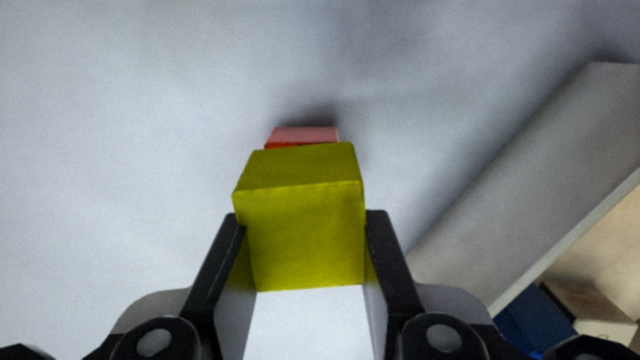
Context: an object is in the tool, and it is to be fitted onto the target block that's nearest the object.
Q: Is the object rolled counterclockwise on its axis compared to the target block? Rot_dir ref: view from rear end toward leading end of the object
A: yes
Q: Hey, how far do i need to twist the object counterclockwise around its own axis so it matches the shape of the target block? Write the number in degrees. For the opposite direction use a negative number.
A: -6
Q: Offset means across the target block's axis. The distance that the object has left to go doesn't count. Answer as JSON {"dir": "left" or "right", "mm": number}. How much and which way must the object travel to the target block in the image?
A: {"dir": "left", "mm": 2.3}
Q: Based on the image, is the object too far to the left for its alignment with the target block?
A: No
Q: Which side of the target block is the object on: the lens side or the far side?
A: the lens side
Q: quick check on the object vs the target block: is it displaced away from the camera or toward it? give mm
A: toward the camera, 7.5 mm
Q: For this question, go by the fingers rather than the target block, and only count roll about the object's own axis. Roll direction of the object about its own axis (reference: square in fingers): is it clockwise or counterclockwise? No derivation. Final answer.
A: counterclockwise
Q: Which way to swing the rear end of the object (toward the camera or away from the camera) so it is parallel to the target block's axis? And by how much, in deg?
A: 5 deg toward
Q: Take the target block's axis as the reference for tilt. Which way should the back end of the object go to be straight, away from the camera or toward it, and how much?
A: Toward the camera, 5 degrees.
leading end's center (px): (307, 190)
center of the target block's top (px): (302, 178)
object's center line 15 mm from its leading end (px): (306, 215)
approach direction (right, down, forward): [0.01, -0.35, 0.94]
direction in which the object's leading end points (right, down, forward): [0.00, -0.43, 0.90]
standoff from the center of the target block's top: 29.1 mm
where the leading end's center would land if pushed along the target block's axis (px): (310, 161)
